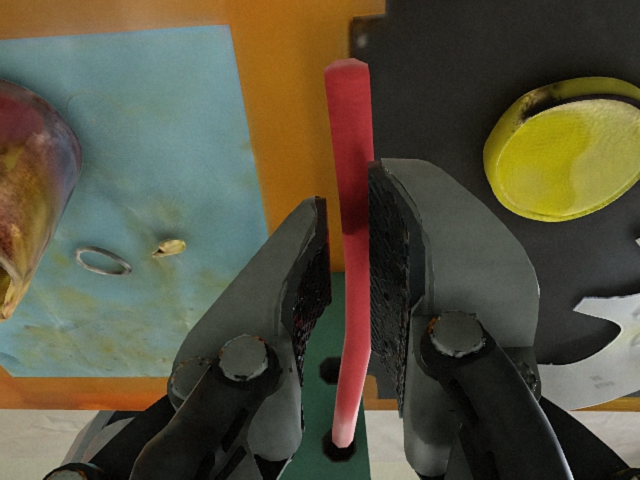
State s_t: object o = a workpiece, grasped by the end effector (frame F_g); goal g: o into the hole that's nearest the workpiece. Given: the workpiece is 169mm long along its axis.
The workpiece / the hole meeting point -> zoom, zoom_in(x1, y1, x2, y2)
zoom_in(300, 380, 400, 480)
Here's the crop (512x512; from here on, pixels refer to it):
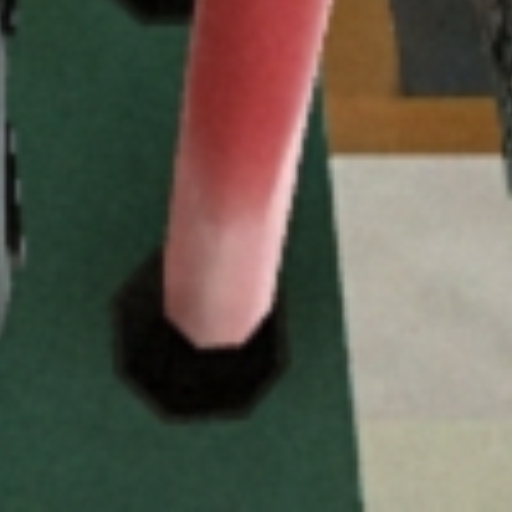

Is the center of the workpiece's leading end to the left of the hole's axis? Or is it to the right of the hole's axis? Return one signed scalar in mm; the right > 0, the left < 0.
1.6

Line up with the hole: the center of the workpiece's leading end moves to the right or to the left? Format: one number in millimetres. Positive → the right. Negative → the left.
-1.6
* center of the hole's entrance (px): (199, 332)
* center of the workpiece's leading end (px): (216, 291)
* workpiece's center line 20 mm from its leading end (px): (217, 183)
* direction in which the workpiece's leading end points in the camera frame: [0.03, 0.67, 0.74]
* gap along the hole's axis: 7.9 mm
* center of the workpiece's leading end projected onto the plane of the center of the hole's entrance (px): (218, 329)
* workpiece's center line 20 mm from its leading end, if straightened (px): (212, 183)
